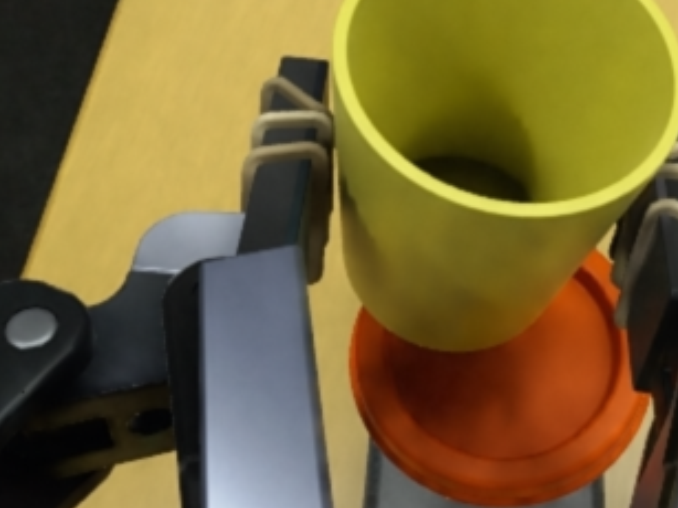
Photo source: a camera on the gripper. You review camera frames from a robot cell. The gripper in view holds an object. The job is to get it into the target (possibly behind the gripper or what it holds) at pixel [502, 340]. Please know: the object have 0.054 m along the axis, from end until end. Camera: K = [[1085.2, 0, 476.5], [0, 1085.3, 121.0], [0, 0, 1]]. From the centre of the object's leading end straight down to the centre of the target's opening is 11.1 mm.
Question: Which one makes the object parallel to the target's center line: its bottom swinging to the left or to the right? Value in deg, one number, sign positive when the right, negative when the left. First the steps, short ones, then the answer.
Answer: Bottom at (451, 249)
50 mm back along its center line: (508, 74)
If it were straight, that would be at (442, 57)
The difference has a component of 65.5 px to the right
At about 7.82 px/mm, that's 65.5 / 7.82 = 8.4 mm
Its tail end leans asin(8.4 / 50) = 10° that way, so its bottom points to the left
Answer: +10

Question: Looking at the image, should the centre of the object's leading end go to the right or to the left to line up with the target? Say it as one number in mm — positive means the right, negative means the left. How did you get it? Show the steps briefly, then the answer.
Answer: Bottom at (451, 249), target at (502, 340)
Gap along the axis ≈ 11.1 mm
Pushed straight in, it lands at (453, 281)
Its miss has a component of 48.8 px to the left
Scale that way ≈ 5.86 px/mm
Offset = 48.8 / 5.86 = 8.3 mm
Answer: +8.3

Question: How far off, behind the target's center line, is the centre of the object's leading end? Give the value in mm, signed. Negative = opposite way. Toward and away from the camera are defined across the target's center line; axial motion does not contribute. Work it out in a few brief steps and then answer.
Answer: Bottom at (451, 249), target at (502, 340)
Gap along the axis ≈ 11.1 mm
Pushed straight in, it lands at (453, 281)
Its miss has a component of 60.3 px away from the viewer
Scale that way ≈ 5.34 px/mm
Offset = 60.3 / 5.34 = 11.3 mm
Answer: +11.3

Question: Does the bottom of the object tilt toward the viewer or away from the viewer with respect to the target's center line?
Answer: Away
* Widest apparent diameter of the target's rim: 235 px
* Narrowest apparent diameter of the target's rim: 215 px
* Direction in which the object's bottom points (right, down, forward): [-0.16, 0.55, 0.82]
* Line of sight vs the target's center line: 25 degrees
